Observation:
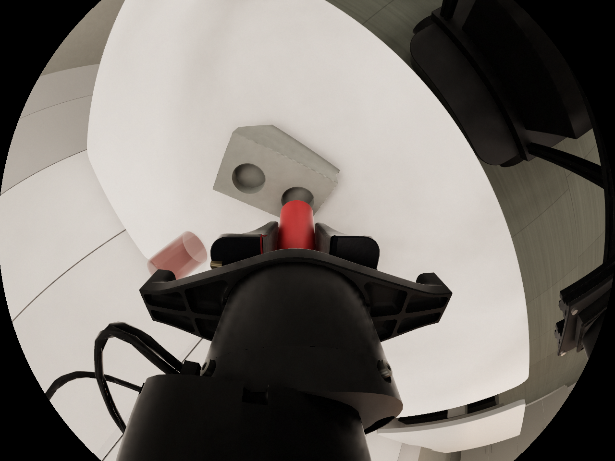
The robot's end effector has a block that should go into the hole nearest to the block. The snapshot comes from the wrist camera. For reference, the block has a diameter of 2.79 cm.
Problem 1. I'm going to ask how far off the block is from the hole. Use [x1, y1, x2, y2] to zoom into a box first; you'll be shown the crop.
[210, 160, 320, 270]
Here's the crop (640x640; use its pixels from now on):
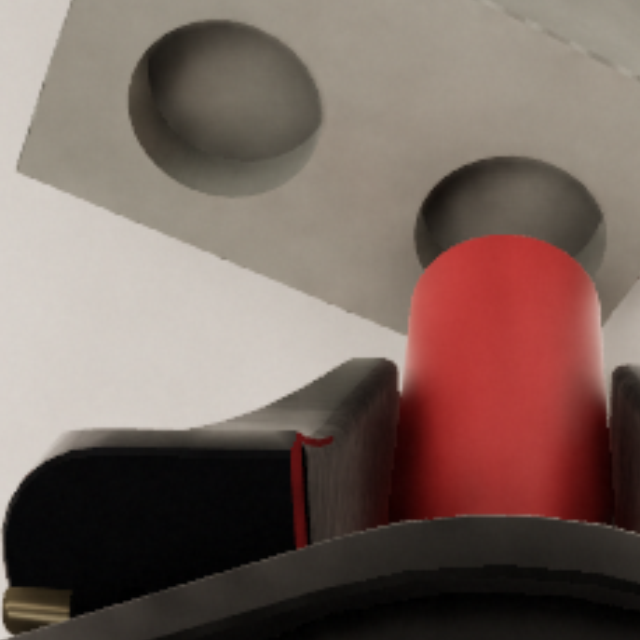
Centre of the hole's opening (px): [510, 239]
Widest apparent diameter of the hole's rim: 192 px
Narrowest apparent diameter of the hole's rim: 159 px
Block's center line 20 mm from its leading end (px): [503, 399]
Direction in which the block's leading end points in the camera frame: [-0.03, -0.66, 0.75]
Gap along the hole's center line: 9.3 mm
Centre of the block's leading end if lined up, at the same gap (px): [508, 275]
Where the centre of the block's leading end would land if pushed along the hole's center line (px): [506, 275]
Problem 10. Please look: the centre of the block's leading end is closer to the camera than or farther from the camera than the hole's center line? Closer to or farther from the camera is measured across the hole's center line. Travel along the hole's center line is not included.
Farther
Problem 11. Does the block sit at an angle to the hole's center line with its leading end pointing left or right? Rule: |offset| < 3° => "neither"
neither
